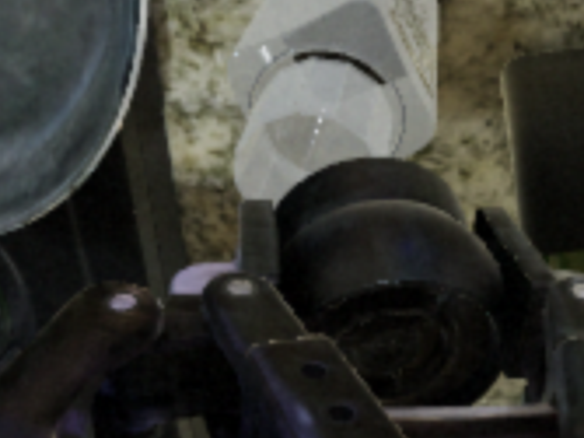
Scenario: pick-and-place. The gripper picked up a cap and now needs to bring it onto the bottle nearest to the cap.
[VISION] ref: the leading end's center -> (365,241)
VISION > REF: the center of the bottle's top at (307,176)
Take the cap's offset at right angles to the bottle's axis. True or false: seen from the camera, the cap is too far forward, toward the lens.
True

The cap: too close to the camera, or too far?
Too close
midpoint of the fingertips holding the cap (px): (371,236)
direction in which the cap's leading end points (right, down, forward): [0.01, -0.54, 0.84]
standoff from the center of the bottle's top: 29.2 mm
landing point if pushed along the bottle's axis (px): (376,173)
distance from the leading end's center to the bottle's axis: 18.6 mm
